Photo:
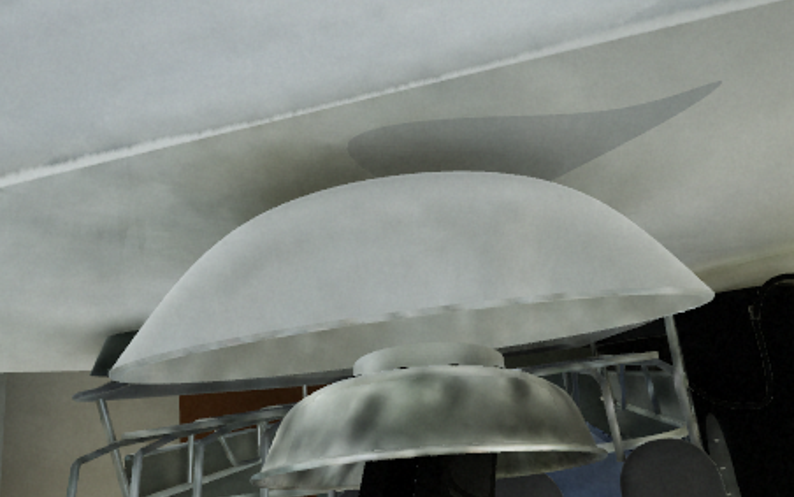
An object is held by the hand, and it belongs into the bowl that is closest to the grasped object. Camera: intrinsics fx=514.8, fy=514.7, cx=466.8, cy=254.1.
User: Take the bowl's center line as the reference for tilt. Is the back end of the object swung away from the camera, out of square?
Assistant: No

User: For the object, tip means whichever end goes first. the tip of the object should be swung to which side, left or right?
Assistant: left
